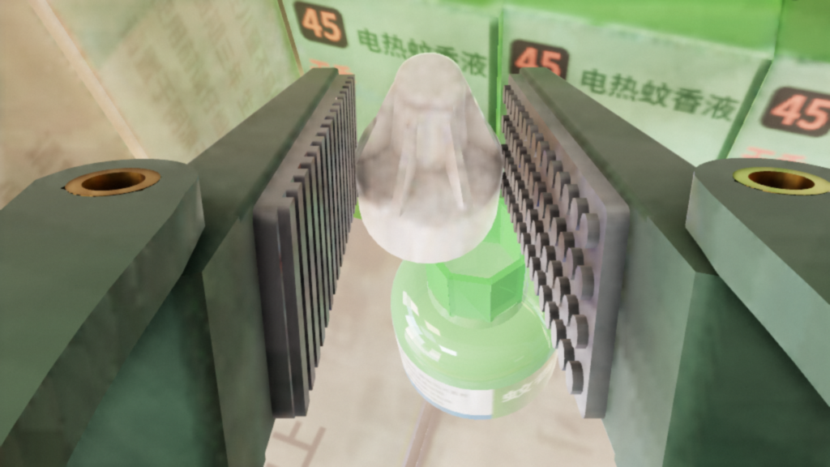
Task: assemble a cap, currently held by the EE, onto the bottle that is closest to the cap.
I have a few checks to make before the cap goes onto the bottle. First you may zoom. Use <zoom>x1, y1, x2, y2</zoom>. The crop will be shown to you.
<zoom>170, 0, 600, 430</zoom>
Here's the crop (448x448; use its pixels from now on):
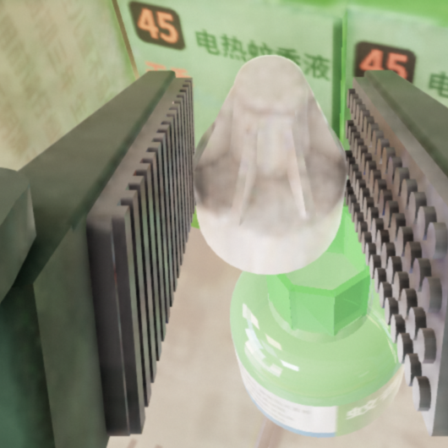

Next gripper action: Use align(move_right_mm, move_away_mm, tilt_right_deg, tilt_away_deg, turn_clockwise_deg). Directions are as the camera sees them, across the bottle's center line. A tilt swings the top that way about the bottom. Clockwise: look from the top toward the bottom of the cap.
align(9.1, -6.2, -4, 9, 0)

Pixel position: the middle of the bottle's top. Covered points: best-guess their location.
(320, 248)

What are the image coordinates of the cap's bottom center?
(269, 208)

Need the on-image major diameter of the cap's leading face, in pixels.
144

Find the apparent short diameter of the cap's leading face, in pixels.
128

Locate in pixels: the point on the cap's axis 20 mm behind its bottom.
(269, 152)

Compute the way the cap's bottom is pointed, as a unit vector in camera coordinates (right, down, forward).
[0.01, 0.40, 0.92]

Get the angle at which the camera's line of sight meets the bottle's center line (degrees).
32.0

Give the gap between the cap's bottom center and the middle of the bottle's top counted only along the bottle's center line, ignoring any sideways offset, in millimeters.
5

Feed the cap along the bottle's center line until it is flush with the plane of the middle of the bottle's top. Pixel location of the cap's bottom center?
(271, 223)

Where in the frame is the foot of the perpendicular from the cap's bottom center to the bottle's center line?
(320, 232)
